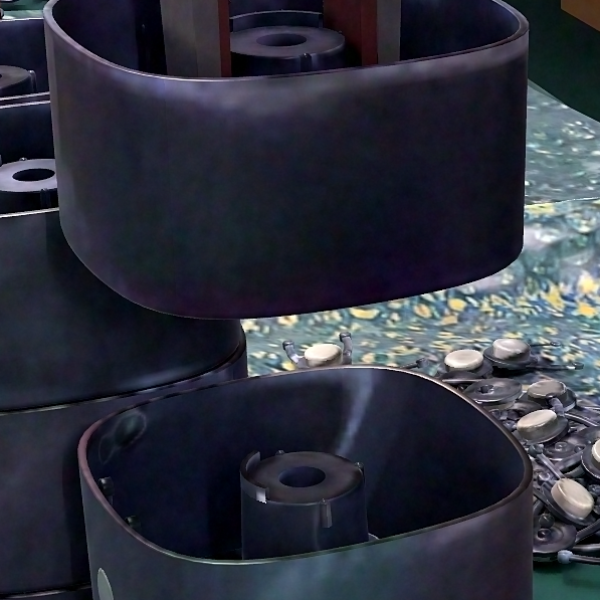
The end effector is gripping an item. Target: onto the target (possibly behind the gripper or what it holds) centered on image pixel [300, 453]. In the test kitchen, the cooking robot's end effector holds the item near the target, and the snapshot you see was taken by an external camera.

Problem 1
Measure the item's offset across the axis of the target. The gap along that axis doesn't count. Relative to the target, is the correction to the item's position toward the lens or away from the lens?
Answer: Toward the lens

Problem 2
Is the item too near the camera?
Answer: No

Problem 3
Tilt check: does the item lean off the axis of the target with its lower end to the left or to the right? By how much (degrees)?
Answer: 1° left

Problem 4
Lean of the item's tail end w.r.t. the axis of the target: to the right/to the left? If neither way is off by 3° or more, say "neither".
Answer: neither

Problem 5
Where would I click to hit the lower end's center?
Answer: [287, 235]

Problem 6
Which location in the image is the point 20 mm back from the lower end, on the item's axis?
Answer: [284, 133]

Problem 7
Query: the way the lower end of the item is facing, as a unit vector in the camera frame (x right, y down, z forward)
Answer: [0.02, 0.92, 0.38]

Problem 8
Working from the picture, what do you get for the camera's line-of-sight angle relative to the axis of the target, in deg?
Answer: 65

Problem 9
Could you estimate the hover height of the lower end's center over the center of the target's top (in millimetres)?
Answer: 43.7

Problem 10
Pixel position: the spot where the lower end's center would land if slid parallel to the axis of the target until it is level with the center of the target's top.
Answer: [298, 444]
